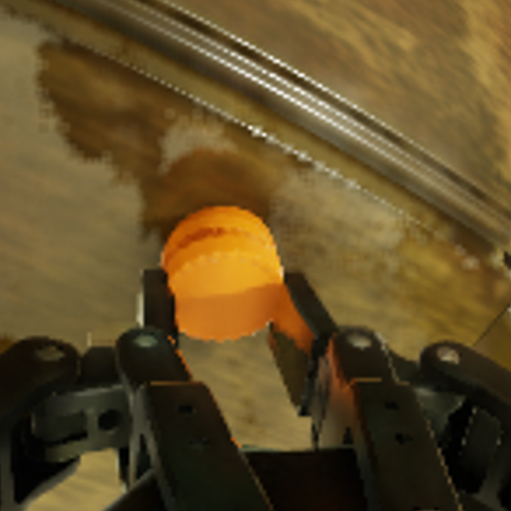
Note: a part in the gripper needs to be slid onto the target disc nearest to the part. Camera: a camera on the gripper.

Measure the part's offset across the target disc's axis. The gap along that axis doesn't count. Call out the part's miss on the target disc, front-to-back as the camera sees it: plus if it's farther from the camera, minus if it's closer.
-3.7 mm

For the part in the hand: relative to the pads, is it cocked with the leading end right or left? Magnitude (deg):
Can't tell exactly from this view: probably between 20° left and 11° right. I'd look again from closer, or from another side.

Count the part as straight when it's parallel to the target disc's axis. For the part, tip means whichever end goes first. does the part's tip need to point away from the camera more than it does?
yes

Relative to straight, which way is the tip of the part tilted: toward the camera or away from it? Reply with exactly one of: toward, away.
toward
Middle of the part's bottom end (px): [221, 281]
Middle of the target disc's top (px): [219, 276]
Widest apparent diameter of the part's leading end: 122 px
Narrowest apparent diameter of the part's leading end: 88 px
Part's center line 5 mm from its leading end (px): [223, 294]
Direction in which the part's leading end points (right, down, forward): [0.05, -0.64, 0.77]
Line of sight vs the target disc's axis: 35°
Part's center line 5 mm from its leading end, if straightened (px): [223, 292]
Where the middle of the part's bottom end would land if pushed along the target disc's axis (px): [219, 265]
